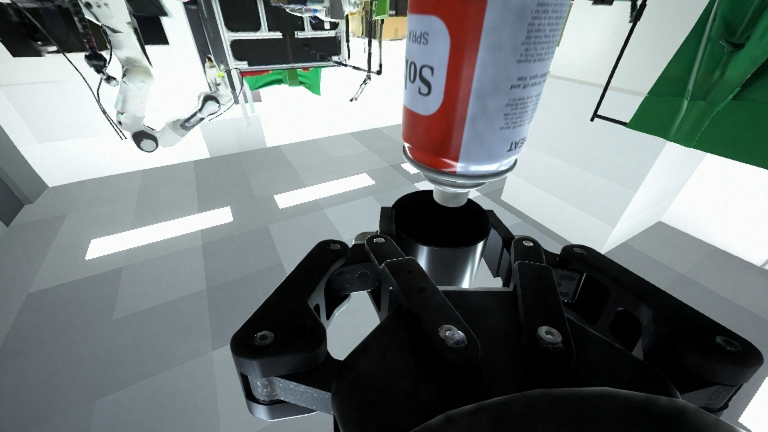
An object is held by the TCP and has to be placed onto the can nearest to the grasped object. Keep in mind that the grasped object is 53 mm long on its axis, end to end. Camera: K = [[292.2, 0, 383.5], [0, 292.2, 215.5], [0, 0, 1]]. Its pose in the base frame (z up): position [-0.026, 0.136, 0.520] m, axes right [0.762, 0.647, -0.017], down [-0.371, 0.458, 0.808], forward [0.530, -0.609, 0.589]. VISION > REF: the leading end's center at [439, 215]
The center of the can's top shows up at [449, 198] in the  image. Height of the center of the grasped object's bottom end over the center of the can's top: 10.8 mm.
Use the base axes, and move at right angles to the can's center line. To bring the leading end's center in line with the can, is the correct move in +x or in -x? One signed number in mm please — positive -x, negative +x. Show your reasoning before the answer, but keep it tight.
Move right ≈ 3.7 mm, along [0.57, 0.82, 0.00]
Move away from the camera ≈ 0.3 mm, along [0.82, -0.57, 0.00]
x: 3.7 × 0.57 + 0.3 × 0.82 = 2.4 mm
=> -2.4
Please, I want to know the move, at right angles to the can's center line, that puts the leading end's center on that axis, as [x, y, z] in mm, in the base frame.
[2.4, 2.9, 0.0]
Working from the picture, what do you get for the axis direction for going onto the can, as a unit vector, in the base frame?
[0.00, 0.00, -1.00]
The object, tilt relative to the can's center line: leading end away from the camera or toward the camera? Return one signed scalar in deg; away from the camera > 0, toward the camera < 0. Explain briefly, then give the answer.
Leading end at [439, 215]
30 mm back along its center line: [432, 256]
If it were straight, that would be at [433, 256]
The difference has a component of 0.1 px toward the camera
At about 1.17 px/mm, that's 0.1 / 1.17 = 0.1 mm
Its tail end leans asin(0.1 / 30) = 0° that way
=> 0
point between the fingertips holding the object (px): [433, 220]
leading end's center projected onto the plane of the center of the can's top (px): [442, 197]
